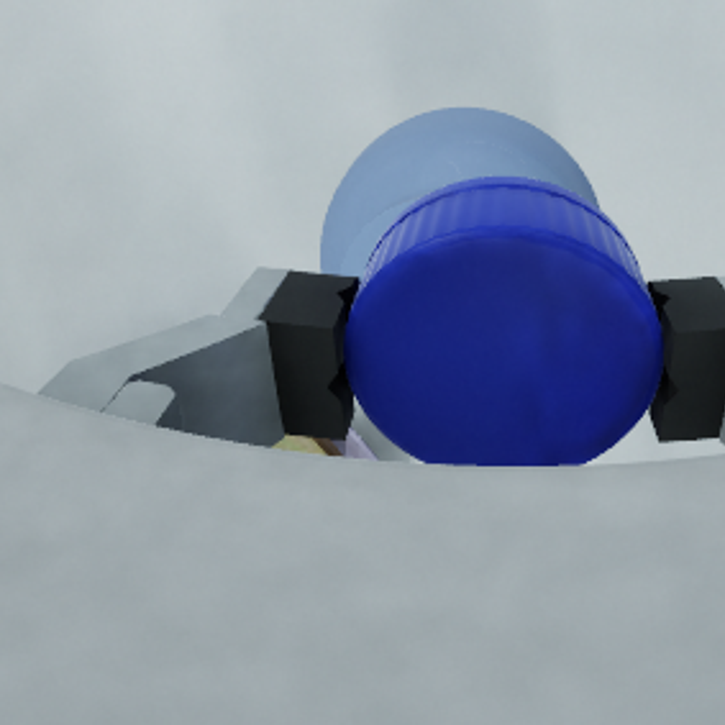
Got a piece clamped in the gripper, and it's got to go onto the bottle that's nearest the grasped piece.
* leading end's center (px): [503, 304]
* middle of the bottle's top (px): [446, 304]
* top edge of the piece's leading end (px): [502, 173]
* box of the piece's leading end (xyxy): [366, 174, 641, 411]

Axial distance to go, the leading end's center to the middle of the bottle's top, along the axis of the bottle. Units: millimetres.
Hard to tell when looking along the axis: roughly 1 to 13 mm. A look from the side would help.
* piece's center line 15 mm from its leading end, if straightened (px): [504, 330]
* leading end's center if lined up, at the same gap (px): [442, 314]
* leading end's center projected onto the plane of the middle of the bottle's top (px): [502, 294]

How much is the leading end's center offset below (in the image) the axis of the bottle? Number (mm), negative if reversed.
-1.6

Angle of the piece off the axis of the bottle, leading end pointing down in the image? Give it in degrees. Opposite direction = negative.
-16

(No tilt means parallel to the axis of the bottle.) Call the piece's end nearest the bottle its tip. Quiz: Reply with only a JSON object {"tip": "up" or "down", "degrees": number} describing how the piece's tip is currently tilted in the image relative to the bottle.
{"tip": "up", "degrees": 16}
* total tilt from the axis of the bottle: 16 deg
